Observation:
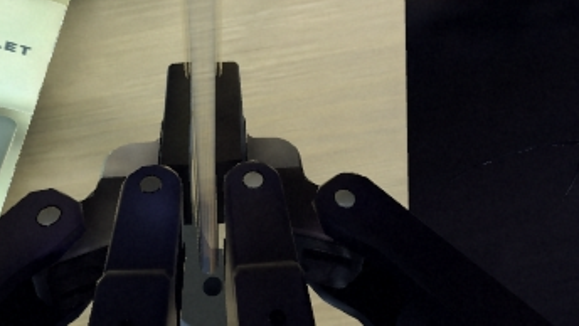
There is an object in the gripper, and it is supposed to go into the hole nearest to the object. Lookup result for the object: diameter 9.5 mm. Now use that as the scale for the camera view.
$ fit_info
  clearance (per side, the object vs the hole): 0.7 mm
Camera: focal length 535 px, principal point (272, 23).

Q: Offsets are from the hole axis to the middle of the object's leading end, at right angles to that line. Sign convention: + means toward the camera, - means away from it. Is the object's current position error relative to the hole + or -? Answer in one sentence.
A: The error is +.
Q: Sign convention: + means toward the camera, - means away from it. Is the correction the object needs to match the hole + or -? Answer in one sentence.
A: The correction is -.
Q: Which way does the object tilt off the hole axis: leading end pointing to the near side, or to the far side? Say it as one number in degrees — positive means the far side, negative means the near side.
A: +14
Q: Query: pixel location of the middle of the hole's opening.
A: (212, 286)
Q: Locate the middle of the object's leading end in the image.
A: (209, 264)
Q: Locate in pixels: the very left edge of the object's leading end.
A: (199, 265)
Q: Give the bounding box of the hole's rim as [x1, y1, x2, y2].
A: [202, 276, 222, 296]
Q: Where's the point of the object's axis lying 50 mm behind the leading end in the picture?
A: (208, 230)
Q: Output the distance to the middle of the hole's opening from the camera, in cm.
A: 32.5 cm
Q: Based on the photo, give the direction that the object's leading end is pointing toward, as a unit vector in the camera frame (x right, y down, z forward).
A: [-0.08, 0.64, 0.76]
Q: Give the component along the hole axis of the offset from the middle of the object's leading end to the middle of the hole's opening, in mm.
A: 28.4 mm
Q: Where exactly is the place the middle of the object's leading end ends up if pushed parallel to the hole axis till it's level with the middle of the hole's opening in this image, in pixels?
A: (209, 293)
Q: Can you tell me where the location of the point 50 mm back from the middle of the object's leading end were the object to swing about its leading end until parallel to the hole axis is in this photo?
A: (207, 204)
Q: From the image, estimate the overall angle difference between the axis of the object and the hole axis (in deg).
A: 14°
